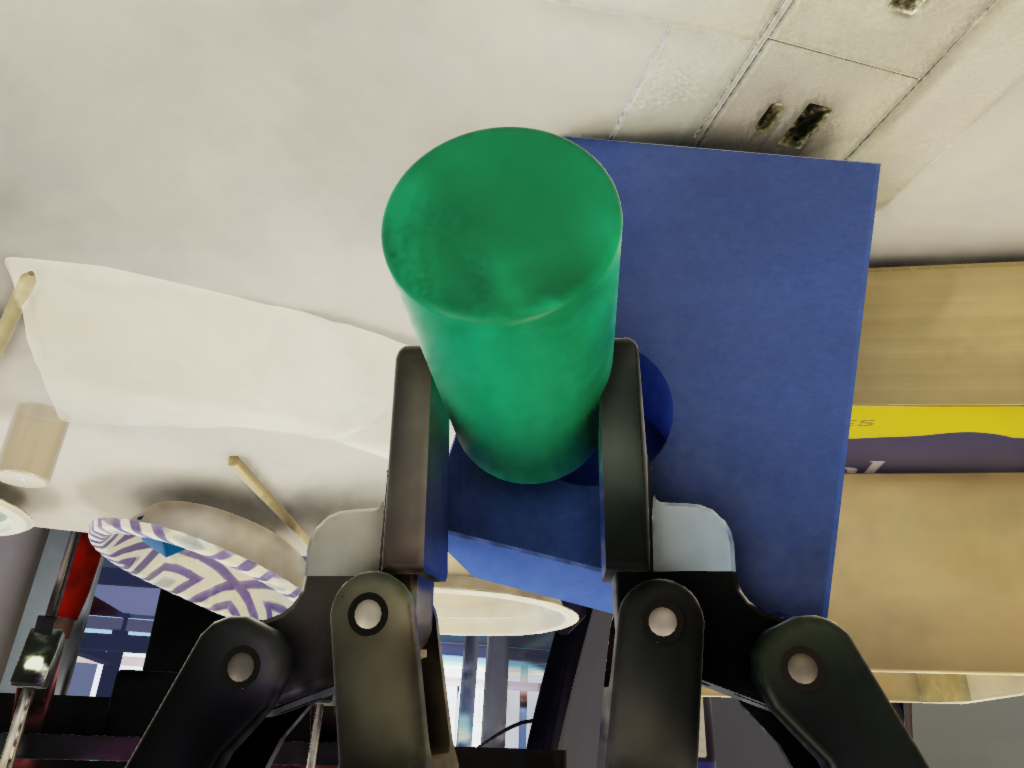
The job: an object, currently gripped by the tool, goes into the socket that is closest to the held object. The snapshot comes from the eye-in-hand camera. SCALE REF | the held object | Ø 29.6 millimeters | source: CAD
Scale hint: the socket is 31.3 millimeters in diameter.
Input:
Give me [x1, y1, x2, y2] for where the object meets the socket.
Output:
[260, 160, 750, 650]
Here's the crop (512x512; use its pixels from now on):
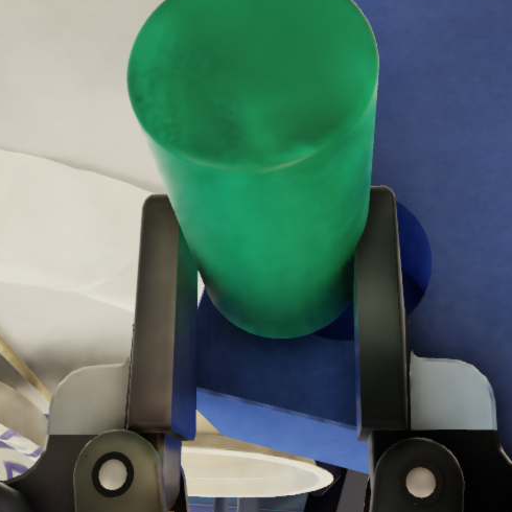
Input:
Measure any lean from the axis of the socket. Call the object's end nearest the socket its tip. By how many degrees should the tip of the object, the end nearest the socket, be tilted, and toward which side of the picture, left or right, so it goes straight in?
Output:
5° to the right
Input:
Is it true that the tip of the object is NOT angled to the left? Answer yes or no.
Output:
no
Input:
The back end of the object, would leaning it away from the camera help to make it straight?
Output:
Yes
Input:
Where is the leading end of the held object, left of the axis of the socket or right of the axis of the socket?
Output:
left
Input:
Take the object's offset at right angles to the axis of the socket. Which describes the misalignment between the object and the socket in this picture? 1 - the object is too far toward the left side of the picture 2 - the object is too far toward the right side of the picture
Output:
1
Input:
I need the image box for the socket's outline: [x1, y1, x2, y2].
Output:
[265, 188, 432, 340]
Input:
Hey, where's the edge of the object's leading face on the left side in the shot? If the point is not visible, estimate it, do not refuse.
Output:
x=204, y=283
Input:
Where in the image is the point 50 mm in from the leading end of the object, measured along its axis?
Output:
x=256, y=105
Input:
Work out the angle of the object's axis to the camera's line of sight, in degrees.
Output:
24°
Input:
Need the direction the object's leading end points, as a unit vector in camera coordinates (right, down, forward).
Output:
[0.09, 0.43, 0.90]
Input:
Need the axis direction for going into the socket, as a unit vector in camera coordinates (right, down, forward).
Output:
[0.18, 0.44, 0.88]
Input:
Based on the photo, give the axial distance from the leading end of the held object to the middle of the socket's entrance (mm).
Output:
6 mm
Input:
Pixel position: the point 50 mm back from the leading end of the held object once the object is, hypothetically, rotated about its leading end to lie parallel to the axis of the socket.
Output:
x=220, y=102
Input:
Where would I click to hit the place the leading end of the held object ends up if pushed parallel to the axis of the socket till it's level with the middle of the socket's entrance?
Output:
x=287, y=275
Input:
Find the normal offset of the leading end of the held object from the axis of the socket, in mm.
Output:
11 mm
